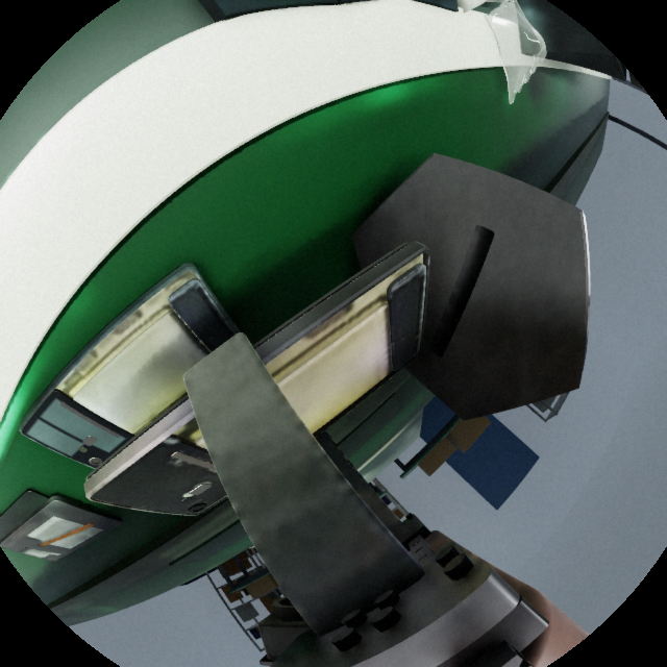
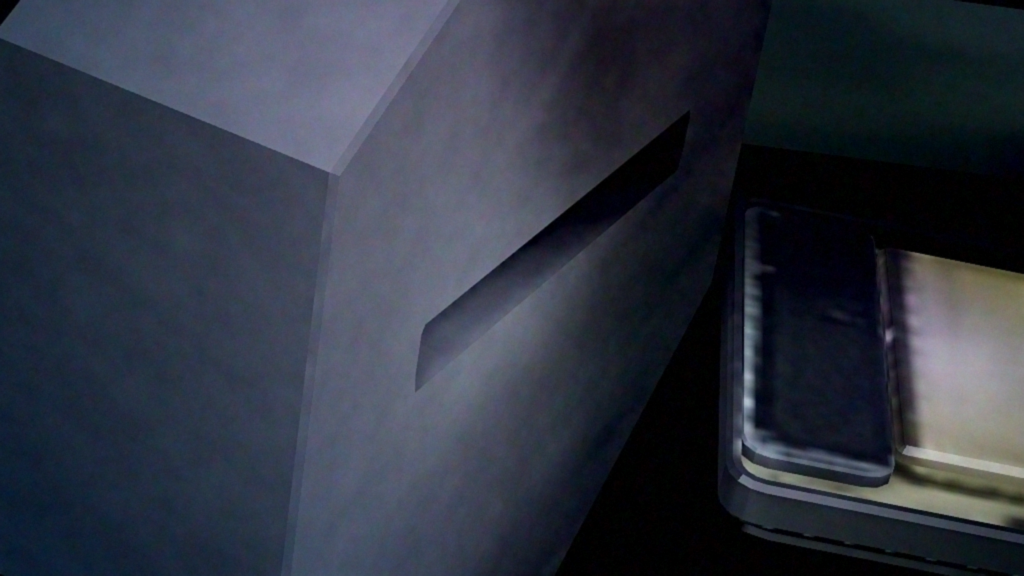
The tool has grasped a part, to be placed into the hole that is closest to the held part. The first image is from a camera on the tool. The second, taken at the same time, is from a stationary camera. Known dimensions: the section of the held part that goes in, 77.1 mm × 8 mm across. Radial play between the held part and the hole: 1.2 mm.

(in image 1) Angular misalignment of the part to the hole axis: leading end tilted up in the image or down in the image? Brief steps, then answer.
Leading end at [420, 305]
50 mm back along its center line: [336, 371]
If it were straight, that would be at [337, 340]
The difference has a component of 29.4 px down in the image
At about 2.59 px/mm, that's 29.4 / 2.59 = 11.4 mm
Its tail end leans asin(11.4 / 50) = 13° that way, so its leading end points up in the image
Final answer: up
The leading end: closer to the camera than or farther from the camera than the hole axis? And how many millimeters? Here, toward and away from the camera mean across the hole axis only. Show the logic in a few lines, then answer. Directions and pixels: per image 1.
Image 1: leading end at [420, 305], hole at [459, 298]
Image 2: leading end at [722, 345], hole at [563, 239]
Let g be the gap along the axis, d the offset away from image 1's camera, and s the offset downward in image 1
s ≈ -4.6 mm
In image 1 it looks 18.0 mm out along the axis: 0.52 g + 0.86 d + 0.03 s = 18.0
In image 2 it looks 25.7 mm out along the axis: 0.94 g + 0.33 d + 0.04 s = 25.7
Solving: g = 25.6 mm, d = 5.6 mm
Final answer: farther, 5.6 mm
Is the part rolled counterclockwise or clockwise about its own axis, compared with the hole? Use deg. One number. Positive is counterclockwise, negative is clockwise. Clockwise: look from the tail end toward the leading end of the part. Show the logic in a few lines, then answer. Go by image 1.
Across its leading end, its midline runs from [414, 300] to [427, 310]
Matched to the hole, that would run from [414, 300] to [427, 309]
So it's rolled about 1° clockwise
Final answer: -1
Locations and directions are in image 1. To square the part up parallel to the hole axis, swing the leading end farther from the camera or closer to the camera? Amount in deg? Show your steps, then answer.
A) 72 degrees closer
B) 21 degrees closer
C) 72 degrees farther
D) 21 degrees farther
If it were straight, the part would be seen about 39° from end-on
It's seen about 60° from end-on
Its tail end leans 60 - 39 = 21° farther from the camera, so its leading end points closer to the camera
Final answer: D
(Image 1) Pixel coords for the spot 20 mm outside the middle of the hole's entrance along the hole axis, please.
[440, 307]
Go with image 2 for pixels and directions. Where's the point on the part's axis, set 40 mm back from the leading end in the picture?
[1008, 402]
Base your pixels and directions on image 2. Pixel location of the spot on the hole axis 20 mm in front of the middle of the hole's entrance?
[692, 291]
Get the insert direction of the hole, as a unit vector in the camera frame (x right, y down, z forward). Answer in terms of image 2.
[-0.87, -0.36, 0.35]
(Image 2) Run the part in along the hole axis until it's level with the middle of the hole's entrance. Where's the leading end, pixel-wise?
[561, 279]
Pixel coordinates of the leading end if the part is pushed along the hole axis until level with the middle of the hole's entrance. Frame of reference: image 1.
[447, 294]
